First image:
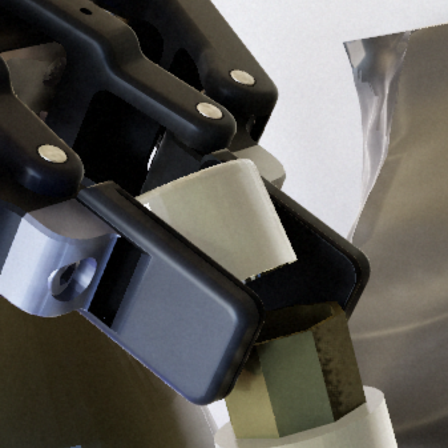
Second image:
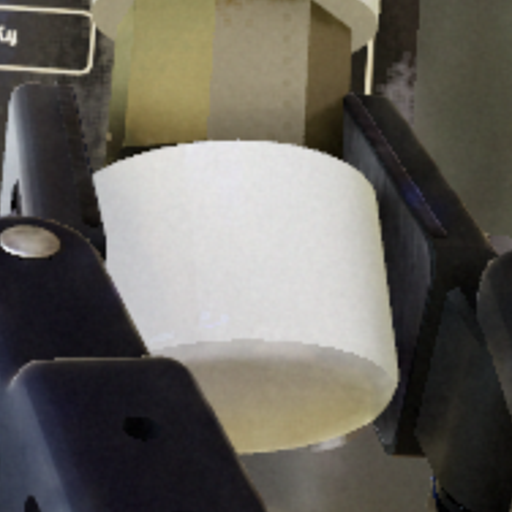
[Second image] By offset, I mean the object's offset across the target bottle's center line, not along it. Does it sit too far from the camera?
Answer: No.
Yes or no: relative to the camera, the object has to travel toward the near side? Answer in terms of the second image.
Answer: No
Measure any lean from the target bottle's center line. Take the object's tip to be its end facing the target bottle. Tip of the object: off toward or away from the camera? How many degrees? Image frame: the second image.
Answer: Away, 13°
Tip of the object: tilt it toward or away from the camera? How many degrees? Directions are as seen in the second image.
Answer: Toward, 13°
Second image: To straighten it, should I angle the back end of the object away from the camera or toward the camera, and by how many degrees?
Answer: Away from the camera, 13 degrees
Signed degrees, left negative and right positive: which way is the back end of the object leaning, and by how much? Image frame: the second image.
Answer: +8°
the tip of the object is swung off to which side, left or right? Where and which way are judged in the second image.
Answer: left
